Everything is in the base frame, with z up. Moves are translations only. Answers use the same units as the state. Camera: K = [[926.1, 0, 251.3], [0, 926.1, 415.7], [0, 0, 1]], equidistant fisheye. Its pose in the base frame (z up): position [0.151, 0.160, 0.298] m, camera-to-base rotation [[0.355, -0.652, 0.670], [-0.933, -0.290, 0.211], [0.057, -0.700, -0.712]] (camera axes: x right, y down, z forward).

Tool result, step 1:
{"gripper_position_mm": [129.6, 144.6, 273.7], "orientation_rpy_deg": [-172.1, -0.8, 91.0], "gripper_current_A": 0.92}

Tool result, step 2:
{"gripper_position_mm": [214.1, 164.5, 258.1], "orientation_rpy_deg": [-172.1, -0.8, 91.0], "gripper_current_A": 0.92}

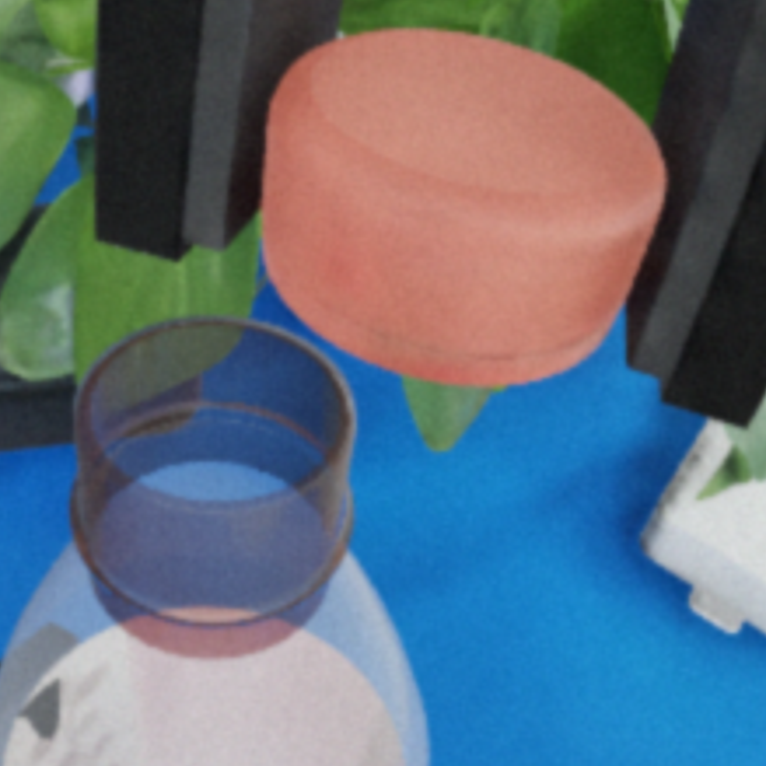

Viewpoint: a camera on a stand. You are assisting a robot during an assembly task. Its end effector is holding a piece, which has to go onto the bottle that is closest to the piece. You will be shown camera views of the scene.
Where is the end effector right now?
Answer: [214.1, 164.5, 258.1]

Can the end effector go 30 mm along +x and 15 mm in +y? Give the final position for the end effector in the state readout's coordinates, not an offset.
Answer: [244.1, 179.5, 258.1]

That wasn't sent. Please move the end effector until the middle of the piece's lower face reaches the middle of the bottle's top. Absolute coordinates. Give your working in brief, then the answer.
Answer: Now at [214.1, 164.5, 258.1]
Move by [-8.4, 15.9, -15.2]
x: 214.1 - 8.4 = 205.7
y: 164.5 + 15.9 = 180.4
z: 258.1 - 15.2 = 242.9
Answer: [205.7, 180.4, 242.9]

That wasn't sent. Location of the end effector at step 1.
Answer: [129.6, 144.6, 273.7]
